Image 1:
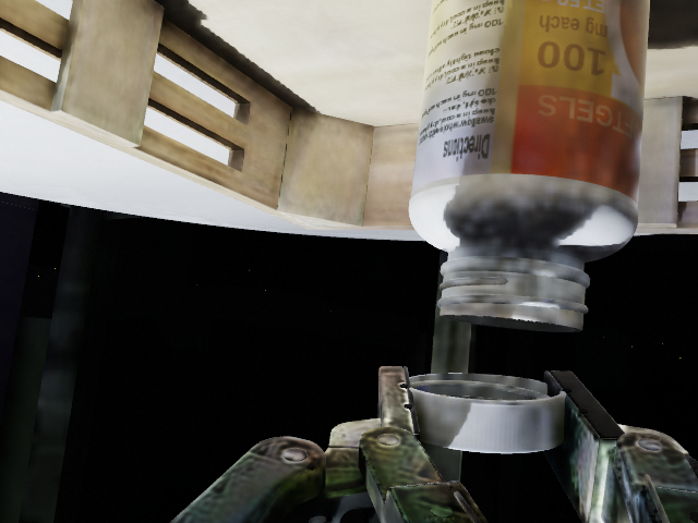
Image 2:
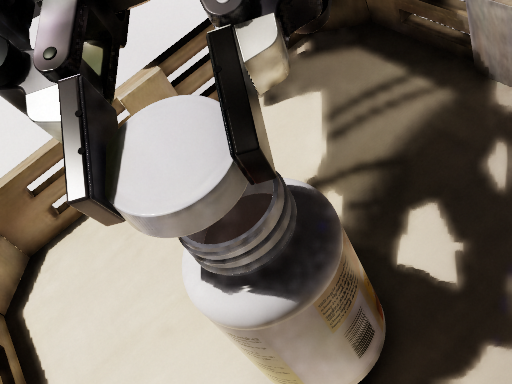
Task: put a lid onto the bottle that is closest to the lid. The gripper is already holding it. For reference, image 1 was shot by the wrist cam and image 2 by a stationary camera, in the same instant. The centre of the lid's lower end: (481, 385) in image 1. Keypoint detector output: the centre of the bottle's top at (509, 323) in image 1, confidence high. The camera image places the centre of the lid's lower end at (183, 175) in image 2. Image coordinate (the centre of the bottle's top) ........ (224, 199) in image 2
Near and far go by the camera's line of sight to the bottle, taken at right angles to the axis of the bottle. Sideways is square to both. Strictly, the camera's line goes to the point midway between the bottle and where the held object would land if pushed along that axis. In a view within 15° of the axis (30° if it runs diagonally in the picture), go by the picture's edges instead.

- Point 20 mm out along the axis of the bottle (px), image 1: (502, 404)
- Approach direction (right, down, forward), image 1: [0.12, -0.98, 0.14]
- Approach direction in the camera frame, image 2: [0.38, 0.60, 0.70]
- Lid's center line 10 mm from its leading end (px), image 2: (169, 154)
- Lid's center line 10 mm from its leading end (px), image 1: (480, 425)
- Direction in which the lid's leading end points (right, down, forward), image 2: [0.28, 0.54, 0.80]
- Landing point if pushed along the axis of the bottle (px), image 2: (209, 208)
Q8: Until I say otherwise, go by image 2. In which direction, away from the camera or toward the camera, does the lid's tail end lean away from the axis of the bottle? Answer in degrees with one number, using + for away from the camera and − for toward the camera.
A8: -8
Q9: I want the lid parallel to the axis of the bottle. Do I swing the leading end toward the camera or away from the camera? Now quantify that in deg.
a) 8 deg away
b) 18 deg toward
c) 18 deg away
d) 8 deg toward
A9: d
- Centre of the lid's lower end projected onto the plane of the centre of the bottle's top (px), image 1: (487, 321)
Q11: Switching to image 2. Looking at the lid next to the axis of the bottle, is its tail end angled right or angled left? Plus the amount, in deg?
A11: Right, 2 deg
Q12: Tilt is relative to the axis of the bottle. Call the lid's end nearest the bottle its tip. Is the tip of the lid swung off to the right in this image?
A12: No.
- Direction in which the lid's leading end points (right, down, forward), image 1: [0.02, -1.00, 0.03]
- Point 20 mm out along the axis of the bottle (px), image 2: (194, 156)
